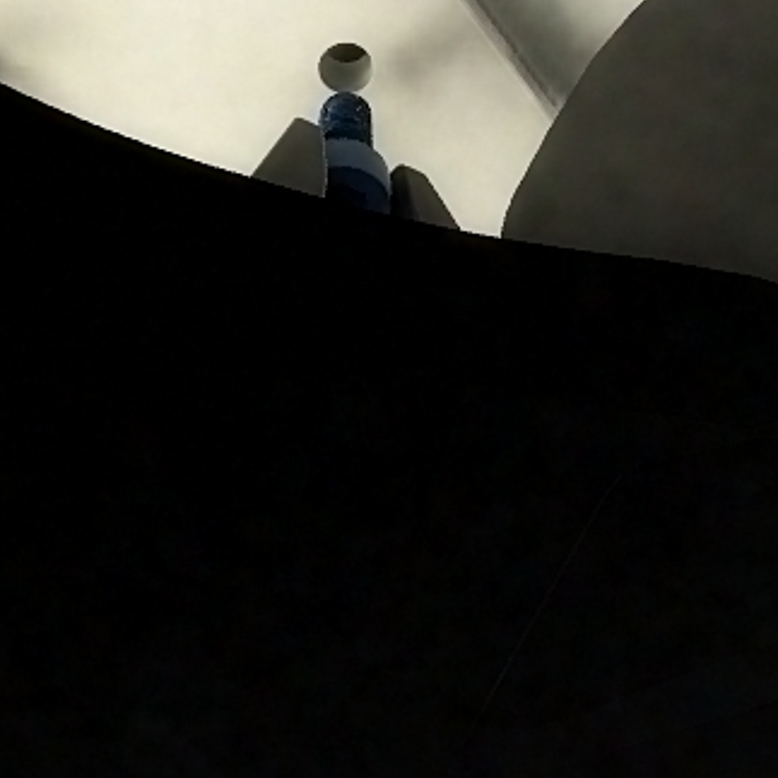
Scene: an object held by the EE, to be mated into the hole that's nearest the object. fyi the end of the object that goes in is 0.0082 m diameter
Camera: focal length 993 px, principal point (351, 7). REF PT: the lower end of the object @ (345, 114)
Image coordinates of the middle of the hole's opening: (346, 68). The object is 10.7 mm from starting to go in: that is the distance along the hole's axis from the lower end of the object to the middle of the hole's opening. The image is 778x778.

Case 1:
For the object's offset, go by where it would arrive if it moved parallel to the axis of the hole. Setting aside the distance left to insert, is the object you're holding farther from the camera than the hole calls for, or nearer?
Farther

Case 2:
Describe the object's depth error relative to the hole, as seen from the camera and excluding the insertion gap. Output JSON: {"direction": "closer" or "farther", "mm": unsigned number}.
{"direction": "farther", "mm": 3}

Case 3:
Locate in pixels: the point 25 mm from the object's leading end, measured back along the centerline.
(343, 196)

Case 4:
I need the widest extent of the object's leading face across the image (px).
52 px

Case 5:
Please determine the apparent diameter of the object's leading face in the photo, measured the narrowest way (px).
47 px

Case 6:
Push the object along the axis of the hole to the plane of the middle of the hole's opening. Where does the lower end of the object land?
(346, 87)
